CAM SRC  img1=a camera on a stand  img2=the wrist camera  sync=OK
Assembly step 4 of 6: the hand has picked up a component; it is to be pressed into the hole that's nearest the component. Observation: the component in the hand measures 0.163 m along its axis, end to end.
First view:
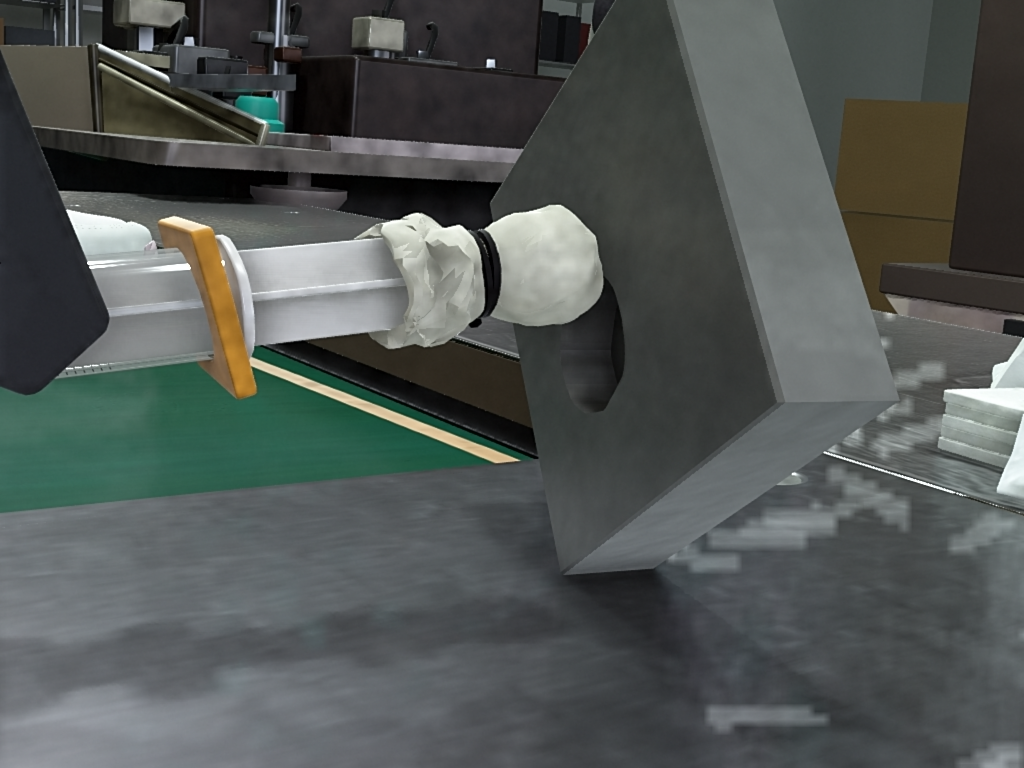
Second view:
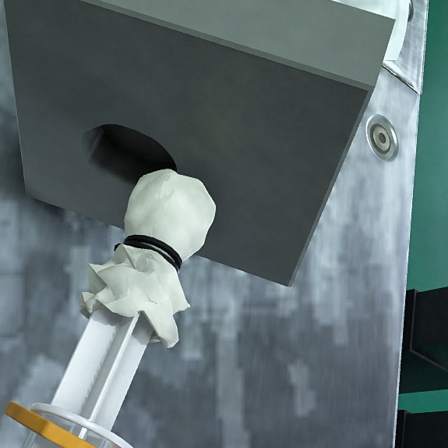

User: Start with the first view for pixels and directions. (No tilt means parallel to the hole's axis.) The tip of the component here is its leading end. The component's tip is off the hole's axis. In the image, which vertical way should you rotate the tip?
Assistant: Down
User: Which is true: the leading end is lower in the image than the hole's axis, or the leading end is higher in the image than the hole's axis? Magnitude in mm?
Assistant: 13.4 mm higher
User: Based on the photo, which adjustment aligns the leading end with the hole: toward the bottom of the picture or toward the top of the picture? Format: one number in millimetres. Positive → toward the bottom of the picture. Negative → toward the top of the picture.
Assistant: 13.4
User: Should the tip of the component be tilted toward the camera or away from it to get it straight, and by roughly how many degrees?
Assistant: Toward the camera, 2°
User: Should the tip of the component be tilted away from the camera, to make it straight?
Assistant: No
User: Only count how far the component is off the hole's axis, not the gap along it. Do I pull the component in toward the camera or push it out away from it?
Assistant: Push it out away from the camera, 10.3 mm.
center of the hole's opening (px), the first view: (590, 344)
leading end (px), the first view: (591, 263)
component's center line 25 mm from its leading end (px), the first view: (449, 278)
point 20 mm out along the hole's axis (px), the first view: (482, 343)
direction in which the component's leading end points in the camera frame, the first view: [0.90, -0.13, 0.41]
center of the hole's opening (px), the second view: (129, 161)
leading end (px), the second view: (185, 182)
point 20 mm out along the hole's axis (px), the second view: (97, 227)
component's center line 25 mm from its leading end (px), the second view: (143, 277)
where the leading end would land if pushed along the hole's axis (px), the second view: (193, 164)
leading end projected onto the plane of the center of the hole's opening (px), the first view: (620, 264)
